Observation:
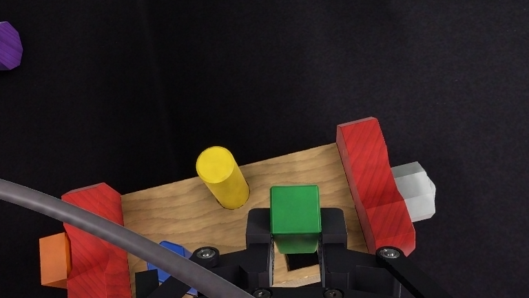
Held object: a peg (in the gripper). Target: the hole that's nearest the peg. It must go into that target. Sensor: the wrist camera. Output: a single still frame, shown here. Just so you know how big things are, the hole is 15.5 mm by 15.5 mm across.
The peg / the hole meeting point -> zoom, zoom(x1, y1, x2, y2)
zoom(250, 188, 360, 298)
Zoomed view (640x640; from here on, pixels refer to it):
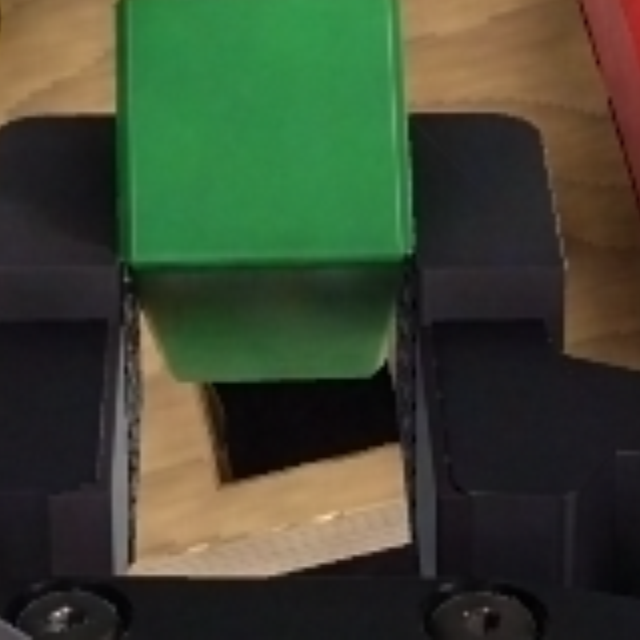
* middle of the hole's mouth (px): [294, 360]
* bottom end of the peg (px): [270, 270]
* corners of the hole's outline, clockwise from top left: [173, 286], [367, 239], [418, 437], [219, 485]
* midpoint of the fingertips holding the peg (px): [268, 263]
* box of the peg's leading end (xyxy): [159, 158, 385, 384]
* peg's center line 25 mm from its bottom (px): [267, 211]
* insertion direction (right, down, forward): [0.11, 0.35, 0.93]
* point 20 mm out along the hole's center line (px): [281, 313]
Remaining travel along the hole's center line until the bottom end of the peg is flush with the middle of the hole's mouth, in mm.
Can't tell exactly from nearly end-on: about 19 to 42 mm. A side view would settle it.
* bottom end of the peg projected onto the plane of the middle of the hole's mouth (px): [288, 334]
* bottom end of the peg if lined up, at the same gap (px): [277, 299]
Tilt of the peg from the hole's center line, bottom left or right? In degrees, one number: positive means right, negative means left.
-3
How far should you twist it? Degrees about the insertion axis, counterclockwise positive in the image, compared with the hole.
+12
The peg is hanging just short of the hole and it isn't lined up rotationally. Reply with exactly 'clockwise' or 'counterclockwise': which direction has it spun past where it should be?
clockwise
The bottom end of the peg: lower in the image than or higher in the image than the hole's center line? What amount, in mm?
higher, 2.0 mm
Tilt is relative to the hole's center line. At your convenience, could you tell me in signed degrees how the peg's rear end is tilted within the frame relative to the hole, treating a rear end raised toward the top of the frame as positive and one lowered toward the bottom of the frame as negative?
-3°
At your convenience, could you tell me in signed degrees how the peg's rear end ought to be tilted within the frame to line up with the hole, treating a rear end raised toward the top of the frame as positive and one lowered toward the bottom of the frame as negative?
+3°
